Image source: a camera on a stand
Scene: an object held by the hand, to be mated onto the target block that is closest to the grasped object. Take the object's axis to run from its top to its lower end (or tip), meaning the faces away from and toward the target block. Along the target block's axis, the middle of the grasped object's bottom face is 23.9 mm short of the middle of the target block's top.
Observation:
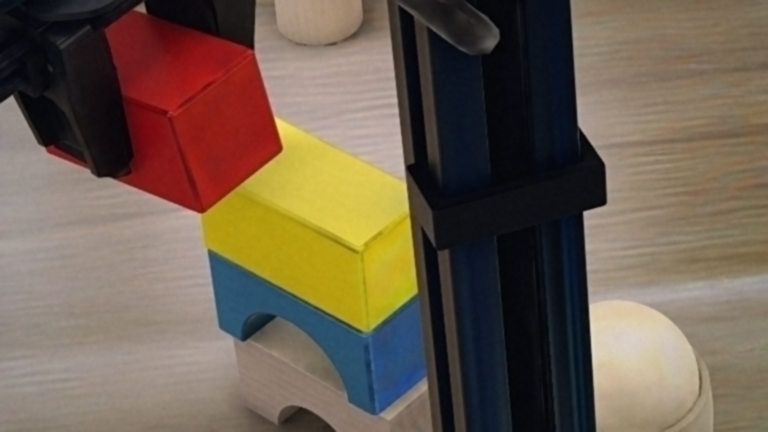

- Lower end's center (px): (164, 152)

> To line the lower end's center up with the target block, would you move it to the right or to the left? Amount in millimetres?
37.1 mm right

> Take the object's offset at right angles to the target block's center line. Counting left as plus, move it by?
-37.1 mm
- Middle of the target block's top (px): (311, 178)

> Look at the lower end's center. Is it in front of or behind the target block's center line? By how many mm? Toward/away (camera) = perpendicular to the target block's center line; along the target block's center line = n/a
11.2 mm in front
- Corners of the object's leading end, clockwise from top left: (45, 153), (129, 92), (287, 150), (202, 216)
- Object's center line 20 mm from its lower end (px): (143, 88)
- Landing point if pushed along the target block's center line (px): (175, 224)

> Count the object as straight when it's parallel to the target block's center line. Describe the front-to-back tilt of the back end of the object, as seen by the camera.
Leaning away from the camera

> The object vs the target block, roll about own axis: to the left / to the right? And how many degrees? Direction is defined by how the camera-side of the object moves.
1° left

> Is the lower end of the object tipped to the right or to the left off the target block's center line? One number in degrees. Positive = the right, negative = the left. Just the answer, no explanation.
8

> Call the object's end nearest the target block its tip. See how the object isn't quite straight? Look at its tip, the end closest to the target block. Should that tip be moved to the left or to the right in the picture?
Left
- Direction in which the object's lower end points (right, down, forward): [0.22, 0.79, 0.57]
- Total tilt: 9°
